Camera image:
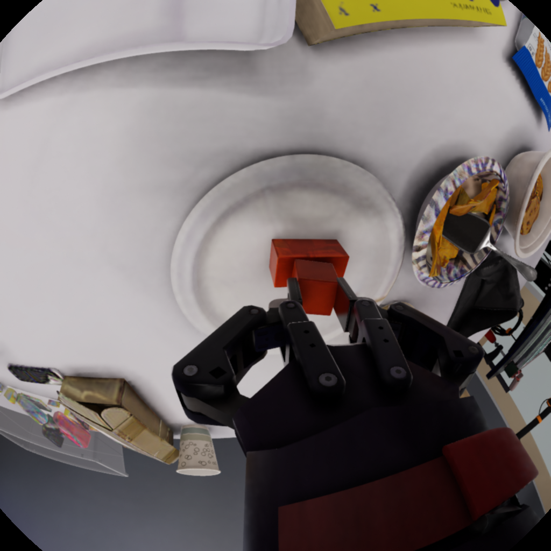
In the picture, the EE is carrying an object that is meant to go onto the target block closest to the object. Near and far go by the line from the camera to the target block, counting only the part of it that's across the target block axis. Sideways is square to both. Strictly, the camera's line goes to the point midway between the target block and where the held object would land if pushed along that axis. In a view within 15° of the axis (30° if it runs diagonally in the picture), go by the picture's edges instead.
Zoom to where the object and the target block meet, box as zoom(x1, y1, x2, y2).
zoom(220, 190, 390, 360)
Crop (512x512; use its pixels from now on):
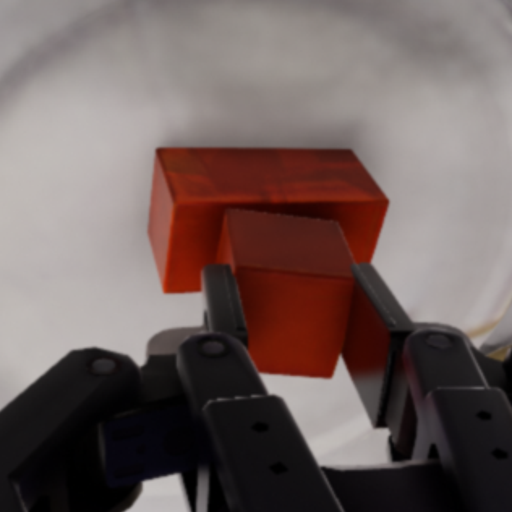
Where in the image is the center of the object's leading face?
[271, 263]
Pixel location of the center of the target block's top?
[278, 247]
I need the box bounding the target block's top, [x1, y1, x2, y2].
[162, 200, 391, 295]
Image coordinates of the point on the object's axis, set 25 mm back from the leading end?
[285, 320]
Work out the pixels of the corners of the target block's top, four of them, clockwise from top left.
[173, 202], [391, 200], [364, 285], [162, 295]
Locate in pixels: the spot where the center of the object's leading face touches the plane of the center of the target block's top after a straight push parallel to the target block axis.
[266, 251]
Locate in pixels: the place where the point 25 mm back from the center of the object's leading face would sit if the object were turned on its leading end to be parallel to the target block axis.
[302, 329]
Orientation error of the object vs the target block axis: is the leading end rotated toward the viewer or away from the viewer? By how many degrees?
away, 11°
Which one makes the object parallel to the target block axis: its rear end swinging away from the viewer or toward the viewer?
away
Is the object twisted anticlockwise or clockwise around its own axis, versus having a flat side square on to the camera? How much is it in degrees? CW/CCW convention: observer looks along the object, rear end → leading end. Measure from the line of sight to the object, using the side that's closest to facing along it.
clockwise, 23°
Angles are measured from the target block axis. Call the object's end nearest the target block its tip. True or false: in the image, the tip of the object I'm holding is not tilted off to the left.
True
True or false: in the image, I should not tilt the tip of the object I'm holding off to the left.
False
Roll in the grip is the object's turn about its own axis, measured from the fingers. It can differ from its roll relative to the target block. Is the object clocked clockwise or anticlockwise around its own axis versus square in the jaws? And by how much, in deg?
clockwise, 7°
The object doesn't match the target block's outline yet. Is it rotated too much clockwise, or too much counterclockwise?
It's rotated too much clockwise.
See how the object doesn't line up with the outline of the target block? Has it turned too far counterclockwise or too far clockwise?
clockwise
